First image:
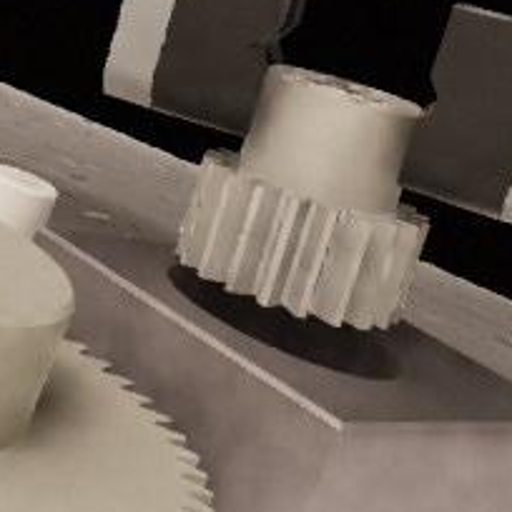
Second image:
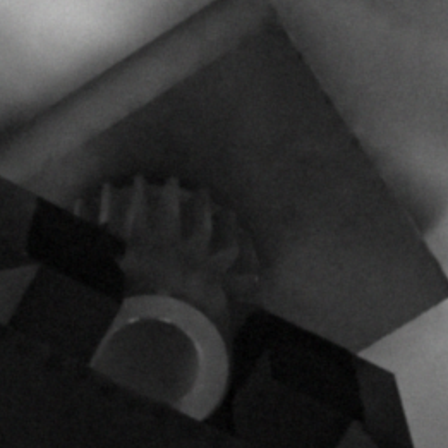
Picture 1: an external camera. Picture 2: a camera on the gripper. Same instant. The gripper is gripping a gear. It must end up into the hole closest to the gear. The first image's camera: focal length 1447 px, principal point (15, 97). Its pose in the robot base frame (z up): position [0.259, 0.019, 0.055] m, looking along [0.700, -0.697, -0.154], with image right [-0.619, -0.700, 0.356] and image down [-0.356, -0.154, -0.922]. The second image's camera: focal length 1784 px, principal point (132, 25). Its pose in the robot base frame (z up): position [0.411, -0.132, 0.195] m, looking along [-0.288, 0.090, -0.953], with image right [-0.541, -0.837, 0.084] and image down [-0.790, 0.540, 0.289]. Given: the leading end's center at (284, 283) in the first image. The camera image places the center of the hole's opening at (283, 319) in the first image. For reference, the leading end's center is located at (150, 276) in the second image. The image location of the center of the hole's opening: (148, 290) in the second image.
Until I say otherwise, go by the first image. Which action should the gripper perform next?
Swing the gear's rear end 5° right, pivoting on its leading end. Move the gear 1.2 mm right and 2.6 mm closer to the camera. Then guide it straight in.
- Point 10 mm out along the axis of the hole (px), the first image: (323, 226)
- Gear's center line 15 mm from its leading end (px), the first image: (329, 140)
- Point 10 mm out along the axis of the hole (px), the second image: (157, 333)
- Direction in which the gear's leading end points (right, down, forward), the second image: [0.01, -0.28, 0.96]
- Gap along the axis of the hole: 2.8 mm
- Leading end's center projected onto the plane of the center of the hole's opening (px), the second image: (147, 265)
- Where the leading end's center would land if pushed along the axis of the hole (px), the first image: (274, 308)
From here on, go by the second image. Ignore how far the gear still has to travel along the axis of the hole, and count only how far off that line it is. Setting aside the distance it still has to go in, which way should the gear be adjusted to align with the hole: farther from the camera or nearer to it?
Farther
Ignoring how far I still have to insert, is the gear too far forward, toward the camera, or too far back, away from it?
It's too far forward.
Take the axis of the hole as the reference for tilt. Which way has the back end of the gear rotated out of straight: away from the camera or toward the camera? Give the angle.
Toward the camera, 2°
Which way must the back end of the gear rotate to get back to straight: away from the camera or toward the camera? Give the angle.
Away from the camera, 2°
